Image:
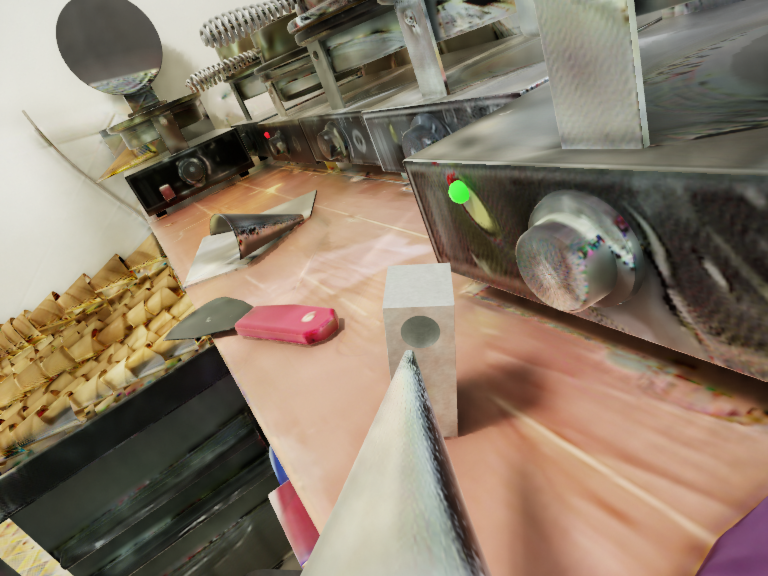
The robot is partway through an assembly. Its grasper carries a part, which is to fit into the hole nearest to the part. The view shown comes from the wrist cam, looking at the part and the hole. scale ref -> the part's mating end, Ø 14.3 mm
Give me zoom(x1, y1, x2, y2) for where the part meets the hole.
zoom(340, 270, 530, 460)
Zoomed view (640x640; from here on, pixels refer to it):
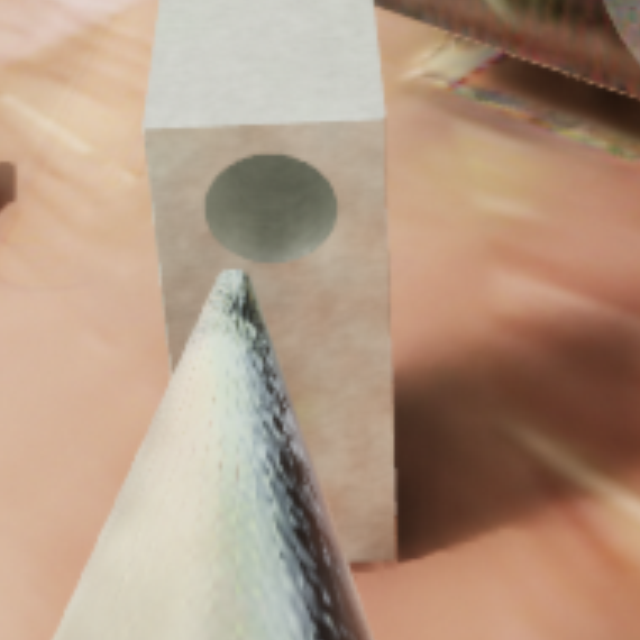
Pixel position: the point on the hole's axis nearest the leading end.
(270, 306)
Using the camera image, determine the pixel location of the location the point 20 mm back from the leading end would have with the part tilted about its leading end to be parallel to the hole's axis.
(229, 394)
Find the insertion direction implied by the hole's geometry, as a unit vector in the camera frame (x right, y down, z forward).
[0.07, -0.49, 0.87]
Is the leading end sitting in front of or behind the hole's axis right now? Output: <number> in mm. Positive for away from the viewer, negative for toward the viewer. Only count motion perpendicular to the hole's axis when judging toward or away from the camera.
-4.5
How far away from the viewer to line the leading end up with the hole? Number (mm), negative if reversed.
4.5
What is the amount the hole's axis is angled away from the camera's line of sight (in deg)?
35
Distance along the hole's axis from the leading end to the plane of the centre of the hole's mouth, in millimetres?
19.0 mm
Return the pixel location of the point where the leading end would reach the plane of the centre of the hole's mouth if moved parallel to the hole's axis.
(238, 178)
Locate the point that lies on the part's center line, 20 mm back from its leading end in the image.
(228, 391)
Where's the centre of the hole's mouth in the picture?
(270, 209)
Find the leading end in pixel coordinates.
(234, 273)
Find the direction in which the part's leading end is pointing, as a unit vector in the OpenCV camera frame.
[0.07, -0.48, 0.88]
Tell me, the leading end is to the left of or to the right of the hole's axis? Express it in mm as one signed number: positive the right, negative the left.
-4.0
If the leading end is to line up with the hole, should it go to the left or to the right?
right
